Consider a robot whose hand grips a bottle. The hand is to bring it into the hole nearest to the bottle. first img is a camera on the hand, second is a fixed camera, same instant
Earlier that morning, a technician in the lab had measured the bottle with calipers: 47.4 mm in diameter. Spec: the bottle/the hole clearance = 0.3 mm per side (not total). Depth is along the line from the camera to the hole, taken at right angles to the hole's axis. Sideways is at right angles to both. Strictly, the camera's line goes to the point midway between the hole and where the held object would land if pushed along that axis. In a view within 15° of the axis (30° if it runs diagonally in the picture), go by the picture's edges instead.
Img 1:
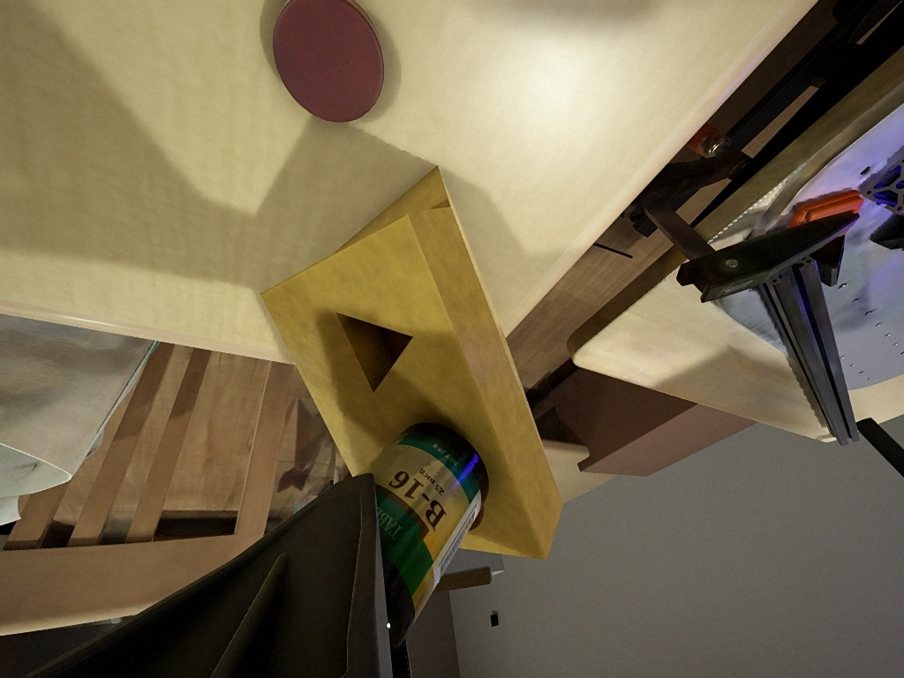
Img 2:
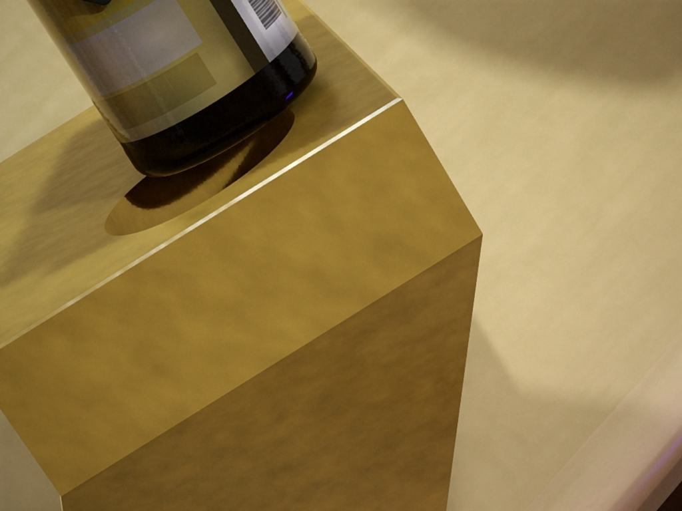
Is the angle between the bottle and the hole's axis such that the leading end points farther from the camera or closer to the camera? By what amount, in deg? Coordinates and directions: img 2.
Closer, 2.1°
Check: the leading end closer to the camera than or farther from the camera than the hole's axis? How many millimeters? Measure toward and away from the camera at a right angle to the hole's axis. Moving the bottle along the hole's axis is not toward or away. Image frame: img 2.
Farther, 16.1 mm
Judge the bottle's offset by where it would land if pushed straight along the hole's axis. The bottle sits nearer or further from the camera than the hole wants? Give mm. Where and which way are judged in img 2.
Further, 16.1 mm.
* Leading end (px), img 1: (444, 464)
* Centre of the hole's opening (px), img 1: (438, 492)
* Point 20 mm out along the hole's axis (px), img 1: (415, 524)
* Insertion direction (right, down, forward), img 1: [0.46, -0.36, 0.81]
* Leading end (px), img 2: (233, 123)
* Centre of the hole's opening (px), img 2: (199, 171)
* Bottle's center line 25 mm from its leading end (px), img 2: (173, 29)
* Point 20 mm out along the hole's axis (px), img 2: (150, 94)
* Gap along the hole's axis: 0.9 mm
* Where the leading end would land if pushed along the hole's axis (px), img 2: (235, 127)
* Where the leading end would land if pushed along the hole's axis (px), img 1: (445, 463)
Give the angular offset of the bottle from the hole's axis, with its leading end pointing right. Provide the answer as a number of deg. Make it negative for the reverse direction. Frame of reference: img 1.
+2.0
